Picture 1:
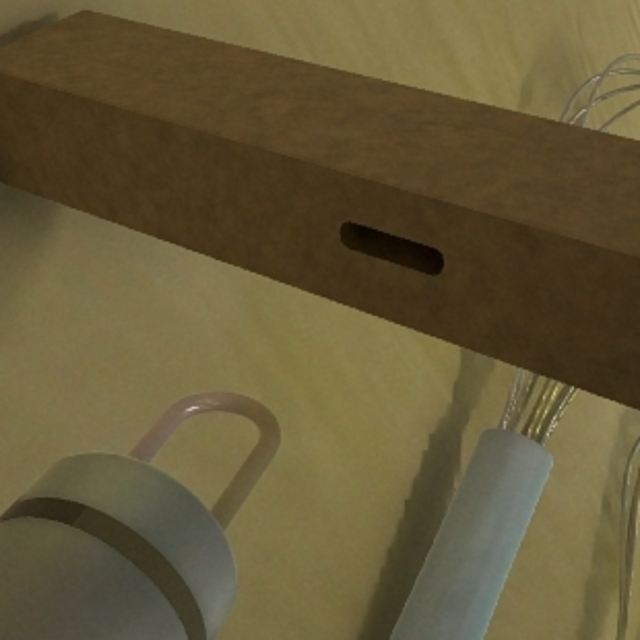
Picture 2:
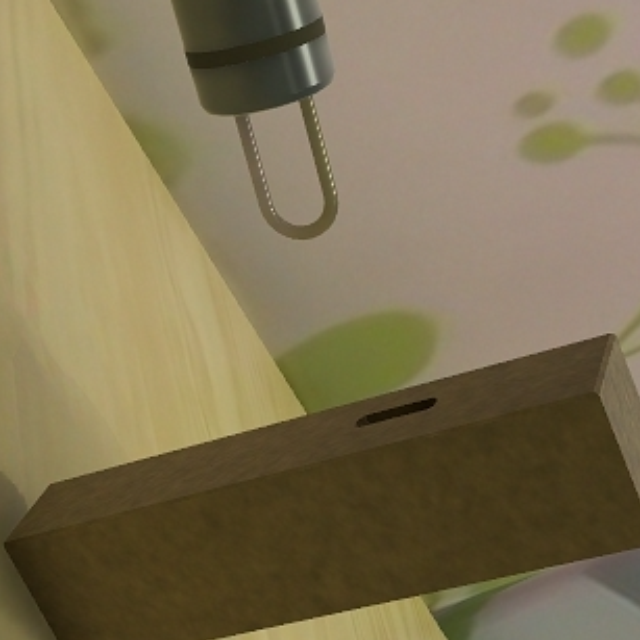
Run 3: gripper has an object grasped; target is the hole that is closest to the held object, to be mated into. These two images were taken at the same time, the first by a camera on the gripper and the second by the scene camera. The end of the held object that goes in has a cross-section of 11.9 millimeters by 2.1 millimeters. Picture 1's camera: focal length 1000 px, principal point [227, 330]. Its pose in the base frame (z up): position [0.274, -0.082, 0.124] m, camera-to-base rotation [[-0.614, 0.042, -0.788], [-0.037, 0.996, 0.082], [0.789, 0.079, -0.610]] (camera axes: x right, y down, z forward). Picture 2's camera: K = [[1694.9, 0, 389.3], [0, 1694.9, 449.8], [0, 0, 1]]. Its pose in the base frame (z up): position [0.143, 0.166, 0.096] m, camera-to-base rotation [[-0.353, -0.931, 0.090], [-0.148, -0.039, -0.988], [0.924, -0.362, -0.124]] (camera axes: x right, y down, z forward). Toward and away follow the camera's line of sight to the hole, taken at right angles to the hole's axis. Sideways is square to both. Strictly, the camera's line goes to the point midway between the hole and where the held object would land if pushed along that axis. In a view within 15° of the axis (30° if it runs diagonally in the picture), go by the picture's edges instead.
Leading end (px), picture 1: [244, 398]
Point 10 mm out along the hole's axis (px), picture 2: [369, 354]
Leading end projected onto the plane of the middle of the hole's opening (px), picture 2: [388, 418]
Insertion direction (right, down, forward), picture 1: [0.56, -0.51, 0.66]
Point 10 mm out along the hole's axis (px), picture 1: [349, 289]
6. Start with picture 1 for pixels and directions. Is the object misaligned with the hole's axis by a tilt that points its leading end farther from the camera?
Yes
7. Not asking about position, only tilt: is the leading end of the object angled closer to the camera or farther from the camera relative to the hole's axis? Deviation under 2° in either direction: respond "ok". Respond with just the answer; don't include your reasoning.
Farther
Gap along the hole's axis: 29.9 mm
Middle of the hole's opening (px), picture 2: [395, 412]
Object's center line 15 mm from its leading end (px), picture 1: [172, 494]
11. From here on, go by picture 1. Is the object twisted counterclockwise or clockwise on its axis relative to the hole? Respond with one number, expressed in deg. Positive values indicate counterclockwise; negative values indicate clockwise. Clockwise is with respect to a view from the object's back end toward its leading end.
0
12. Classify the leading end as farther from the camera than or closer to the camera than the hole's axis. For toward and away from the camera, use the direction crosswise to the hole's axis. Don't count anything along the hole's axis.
Farther
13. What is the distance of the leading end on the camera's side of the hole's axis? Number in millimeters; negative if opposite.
-1.7
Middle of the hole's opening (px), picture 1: [390, 248]
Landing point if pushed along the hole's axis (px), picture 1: [383, 257]
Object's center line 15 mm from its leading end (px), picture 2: [281, 137]
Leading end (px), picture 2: [308, 239]
